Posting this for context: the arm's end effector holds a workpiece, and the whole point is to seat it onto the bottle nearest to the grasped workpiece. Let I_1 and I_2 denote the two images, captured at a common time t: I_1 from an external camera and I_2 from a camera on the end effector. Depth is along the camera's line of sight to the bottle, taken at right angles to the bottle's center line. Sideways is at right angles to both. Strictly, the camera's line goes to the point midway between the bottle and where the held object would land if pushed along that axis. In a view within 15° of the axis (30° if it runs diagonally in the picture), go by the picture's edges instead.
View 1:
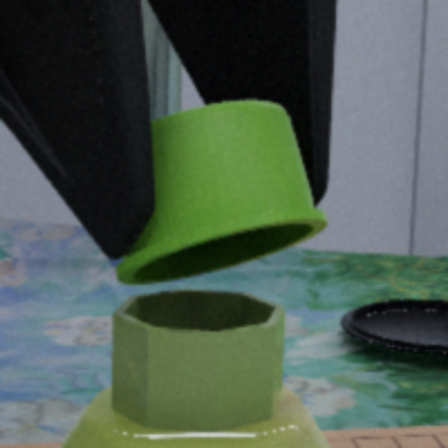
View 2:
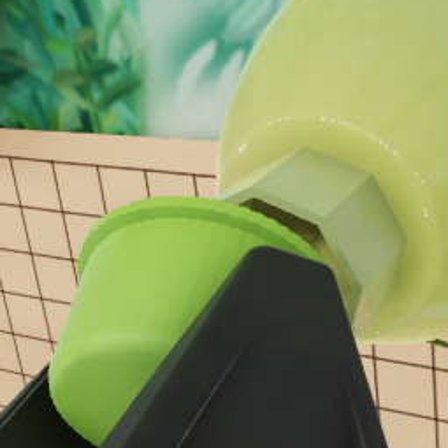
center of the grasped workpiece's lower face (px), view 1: (224, 252)
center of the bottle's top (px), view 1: (200, 309)
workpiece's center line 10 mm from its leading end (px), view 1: (207, 190)
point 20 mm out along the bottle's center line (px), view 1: (203, 183)
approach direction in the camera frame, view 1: [-0.05, 0.98, 0.20]
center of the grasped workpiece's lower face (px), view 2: (208, 287)
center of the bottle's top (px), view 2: (269, 281)
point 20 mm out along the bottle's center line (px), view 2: (189, 355)
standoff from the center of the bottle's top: 9.9 mm
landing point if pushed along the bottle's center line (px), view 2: (246, 255)
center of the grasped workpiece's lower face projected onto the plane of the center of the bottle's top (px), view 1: (222, 315)
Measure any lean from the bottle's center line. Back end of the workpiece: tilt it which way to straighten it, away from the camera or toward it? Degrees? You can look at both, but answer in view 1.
Toward the camera, 23°
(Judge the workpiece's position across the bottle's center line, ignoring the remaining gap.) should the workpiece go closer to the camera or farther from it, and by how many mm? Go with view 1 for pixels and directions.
farther from the camera, 3.0 mm
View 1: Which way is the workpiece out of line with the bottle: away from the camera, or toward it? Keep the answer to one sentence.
It is out of line toward the camera.
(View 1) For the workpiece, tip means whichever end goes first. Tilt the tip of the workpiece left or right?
Left
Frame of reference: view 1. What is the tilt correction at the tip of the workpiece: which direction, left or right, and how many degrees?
Left, 16°
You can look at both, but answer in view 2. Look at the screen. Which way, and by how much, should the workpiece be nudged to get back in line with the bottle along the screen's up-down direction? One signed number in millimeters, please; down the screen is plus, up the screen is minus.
+4.6 mm
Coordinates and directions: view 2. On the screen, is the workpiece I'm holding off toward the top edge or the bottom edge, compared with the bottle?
top
